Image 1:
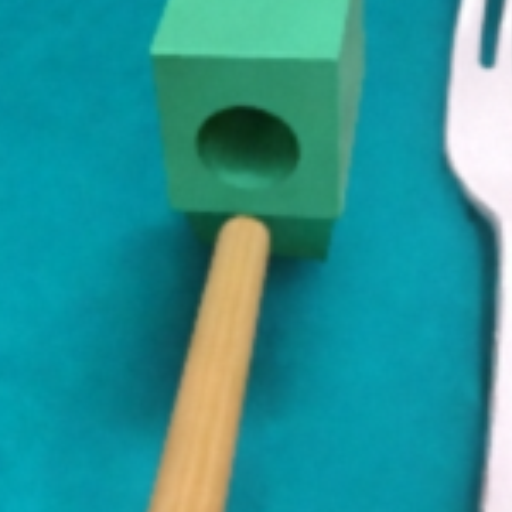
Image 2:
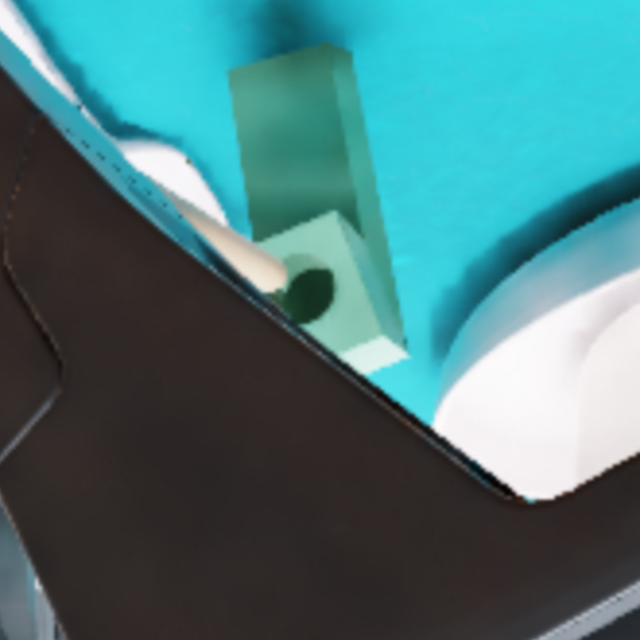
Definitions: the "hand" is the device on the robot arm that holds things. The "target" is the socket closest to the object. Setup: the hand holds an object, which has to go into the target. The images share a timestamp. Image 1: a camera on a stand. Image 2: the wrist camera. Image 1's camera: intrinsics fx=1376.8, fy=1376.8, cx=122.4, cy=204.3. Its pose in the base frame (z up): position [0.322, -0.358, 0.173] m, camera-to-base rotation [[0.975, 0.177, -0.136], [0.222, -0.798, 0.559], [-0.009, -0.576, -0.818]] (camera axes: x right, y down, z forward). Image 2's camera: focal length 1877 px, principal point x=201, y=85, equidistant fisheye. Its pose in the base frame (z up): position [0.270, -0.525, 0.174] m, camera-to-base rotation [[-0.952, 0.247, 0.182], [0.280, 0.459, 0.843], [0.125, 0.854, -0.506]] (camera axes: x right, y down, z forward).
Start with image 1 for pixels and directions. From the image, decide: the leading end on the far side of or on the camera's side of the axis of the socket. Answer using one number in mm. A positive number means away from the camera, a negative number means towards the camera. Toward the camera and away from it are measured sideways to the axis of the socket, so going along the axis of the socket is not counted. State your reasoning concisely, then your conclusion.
Image 1: leading end at x=245, y=231, socket at x=247, y=148
Image 2: leading end at x=271, y=275, socket at x=300, y=288
Let g be the gap along the axis, d the offset away from image 1's camera, and s the offset to the right in image 1
s ≈ 1.8 mm
In image 1 it looks 7.9 mm out along the axis: 0.63 g + 0.78 d - 0.01 s = 7.9
In image 2 it looks 0.9 mm across the axis (down is positive): -0.71 d + 0.7 s = 0.9
Solving: g = 11.9 mm, d = 0.5 mm
Answer: 0.5
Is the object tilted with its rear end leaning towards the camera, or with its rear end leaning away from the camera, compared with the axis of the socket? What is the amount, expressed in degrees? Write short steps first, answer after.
If it were straight, the object would be seen about 42° from end-on
It's seen about 40° from end-on
Its rear end leans 42 - 40 = 2° towards the camera, so its leading end points away from the camera
Answer: 2° towards
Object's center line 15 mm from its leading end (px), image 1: x=223, y=338
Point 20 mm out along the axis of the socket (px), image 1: x=214, y=279
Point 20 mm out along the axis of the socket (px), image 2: x=272, y=268
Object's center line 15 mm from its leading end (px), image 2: x=248, y=262
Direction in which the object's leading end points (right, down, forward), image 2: [0.25, 0.21, 0.95]
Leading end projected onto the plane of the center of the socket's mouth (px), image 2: x=287, y=287
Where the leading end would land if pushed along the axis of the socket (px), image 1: x=263, y=156
